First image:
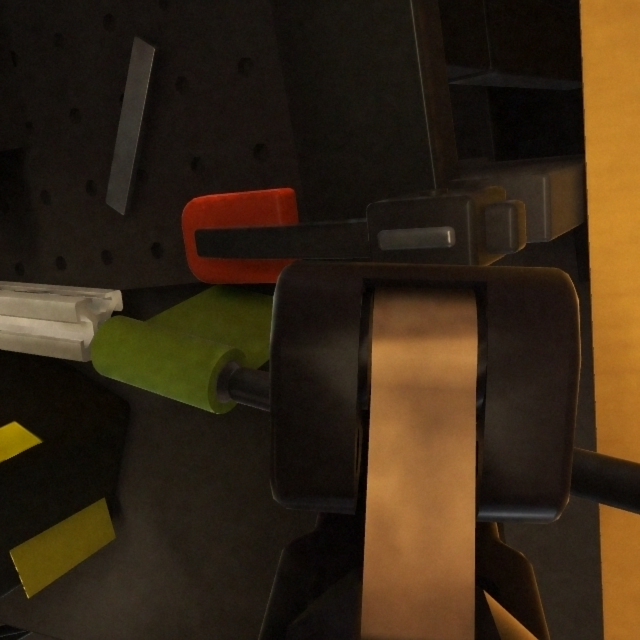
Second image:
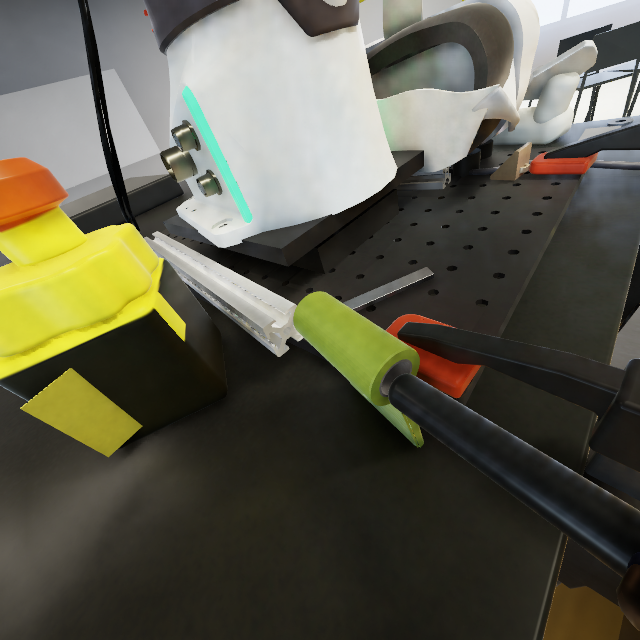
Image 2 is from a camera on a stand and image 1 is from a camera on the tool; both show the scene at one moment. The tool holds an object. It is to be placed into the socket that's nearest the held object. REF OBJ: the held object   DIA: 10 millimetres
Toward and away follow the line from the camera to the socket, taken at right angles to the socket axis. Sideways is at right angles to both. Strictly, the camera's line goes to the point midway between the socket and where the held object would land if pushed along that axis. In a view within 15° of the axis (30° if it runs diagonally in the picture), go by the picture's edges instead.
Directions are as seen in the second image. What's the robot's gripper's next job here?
Tilt the object's back end 4.9 deg down in the image, pivoting on its leading end. Shift the object 1.6 mm up in the image and 1.4 mm toward the camera. Then push it straight in.
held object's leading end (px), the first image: (234, 382)
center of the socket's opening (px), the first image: (228, 381)
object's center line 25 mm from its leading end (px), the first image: (309, 402)
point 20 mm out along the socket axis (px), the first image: (290, 400)
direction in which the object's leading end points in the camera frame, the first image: [-0.83, -0.16, 0.53]
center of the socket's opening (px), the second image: (396, 378)
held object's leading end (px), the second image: (396, 385)
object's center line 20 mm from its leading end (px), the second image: (465, 432)
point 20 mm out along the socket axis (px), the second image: (461, 430)
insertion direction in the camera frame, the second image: [-0.54, -0.43, 0.73]
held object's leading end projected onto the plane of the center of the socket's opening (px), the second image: (394, 384)
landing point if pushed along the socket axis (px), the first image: (232, 382)

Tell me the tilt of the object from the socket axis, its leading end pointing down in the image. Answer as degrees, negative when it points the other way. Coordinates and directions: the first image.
+2.0

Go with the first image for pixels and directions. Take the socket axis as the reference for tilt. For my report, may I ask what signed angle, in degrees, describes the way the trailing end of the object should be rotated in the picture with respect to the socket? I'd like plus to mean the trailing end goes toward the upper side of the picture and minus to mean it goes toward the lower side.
-2.0°
